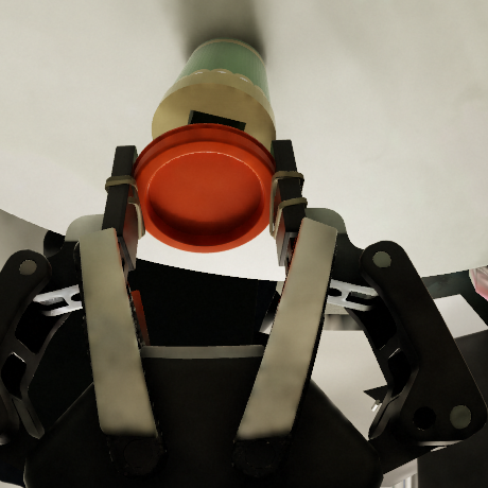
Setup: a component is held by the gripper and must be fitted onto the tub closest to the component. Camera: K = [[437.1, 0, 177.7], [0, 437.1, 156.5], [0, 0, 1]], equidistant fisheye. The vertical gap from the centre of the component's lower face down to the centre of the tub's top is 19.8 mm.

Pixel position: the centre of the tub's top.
(212, 138)

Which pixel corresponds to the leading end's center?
(205, 189)

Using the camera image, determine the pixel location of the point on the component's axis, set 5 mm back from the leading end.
(205, 198)

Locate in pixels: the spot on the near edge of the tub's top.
(224, 84)

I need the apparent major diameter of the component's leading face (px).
150

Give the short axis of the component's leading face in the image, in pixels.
120

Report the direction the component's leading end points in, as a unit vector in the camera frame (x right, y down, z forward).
[0.04, -0.55, 0.83]

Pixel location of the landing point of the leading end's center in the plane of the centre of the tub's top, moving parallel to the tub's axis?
(212, 153)

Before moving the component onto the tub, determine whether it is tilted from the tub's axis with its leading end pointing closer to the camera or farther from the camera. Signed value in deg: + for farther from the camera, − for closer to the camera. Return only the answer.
7.4

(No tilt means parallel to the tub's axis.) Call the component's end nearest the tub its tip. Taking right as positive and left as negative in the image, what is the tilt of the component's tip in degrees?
-7.7°

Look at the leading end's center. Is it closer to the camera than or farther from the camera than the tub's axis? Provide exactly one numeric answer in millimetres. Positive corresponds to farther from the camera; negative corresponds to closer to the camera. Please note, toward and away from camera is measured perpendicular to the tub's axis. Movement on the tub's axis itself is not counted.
7.0

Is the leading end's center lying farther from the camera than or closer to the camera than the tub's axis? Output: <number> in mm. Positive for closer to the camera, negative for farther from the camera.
-7.0

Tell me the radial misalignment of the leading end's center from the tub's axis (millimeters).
7.0
